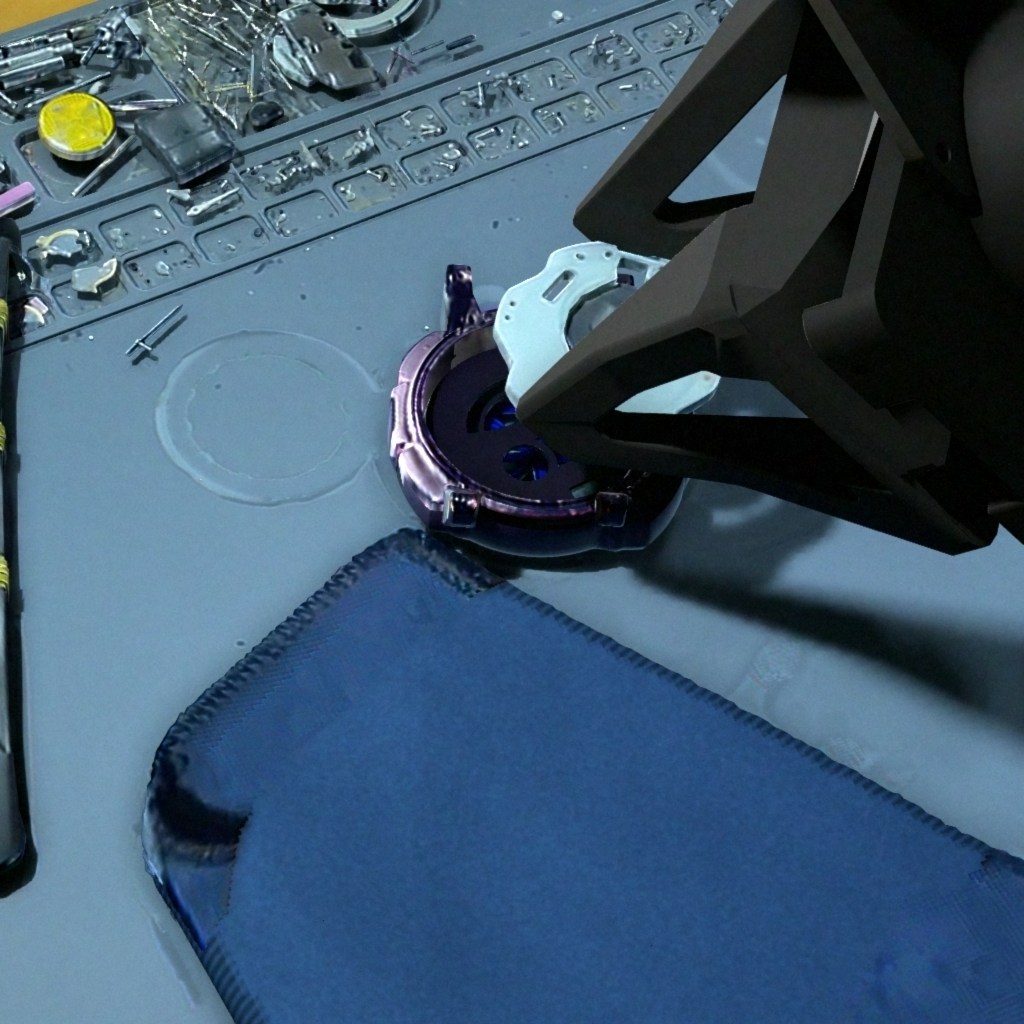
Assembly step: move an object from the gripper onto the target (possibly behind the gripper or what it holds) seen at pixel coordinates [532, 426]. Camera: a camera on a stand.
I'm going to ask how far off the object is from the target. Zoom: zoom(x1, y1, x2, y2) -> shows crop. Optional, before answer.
zoom(420, 250, 960, 790)
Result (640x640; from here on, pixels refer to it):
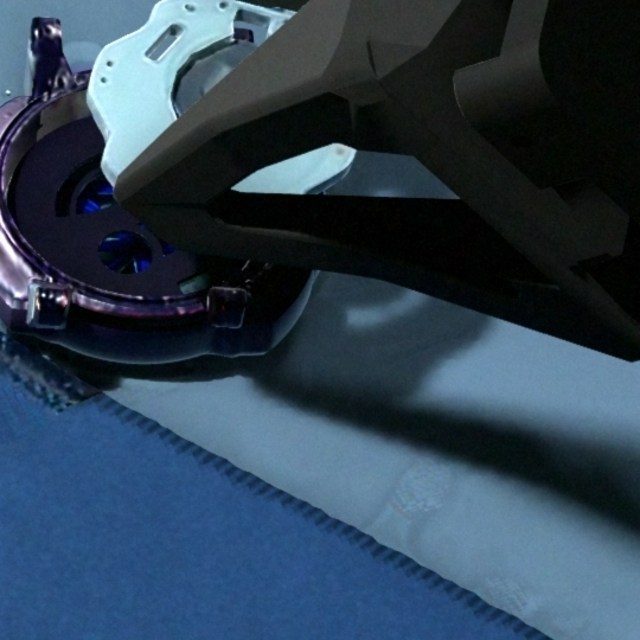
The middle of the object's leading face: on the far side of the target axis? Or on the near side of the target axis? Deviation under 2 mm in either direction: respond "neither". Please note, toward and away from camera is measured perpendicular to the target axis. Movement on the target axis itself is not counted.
near side
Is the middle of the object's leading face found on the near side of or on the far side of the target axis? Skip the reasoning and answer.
near side
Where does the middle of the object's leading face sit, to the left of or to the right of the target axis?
right
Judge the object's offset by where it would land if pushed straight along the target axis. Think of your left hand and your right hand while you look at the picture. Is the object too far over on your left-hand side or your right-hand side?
It's too far over on the right-hand side.
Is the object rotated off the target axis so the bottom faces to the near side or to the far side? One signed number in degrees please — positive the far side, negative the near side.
9
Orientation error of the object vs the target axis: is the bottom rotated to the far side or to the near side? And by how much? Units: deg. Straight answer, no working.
9° to the far side
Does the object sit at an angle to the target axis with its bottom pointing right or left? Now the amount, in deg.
1° left
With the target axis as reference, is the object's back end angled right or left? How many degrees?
1° right
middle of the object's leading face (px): [222, 119]
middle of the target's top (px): [133, 209]
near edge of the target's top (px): [116, 309]
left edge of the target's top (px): [6, 189]
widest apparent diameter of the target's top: 255 px
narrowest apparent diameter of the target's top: 196 px
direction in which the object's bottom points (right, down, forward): [-0.09, 0.48, 0.87]
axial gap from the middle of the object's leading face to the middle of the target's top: 33.2 mm
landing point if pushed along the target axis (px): [197, 264]
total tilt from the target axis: 9°
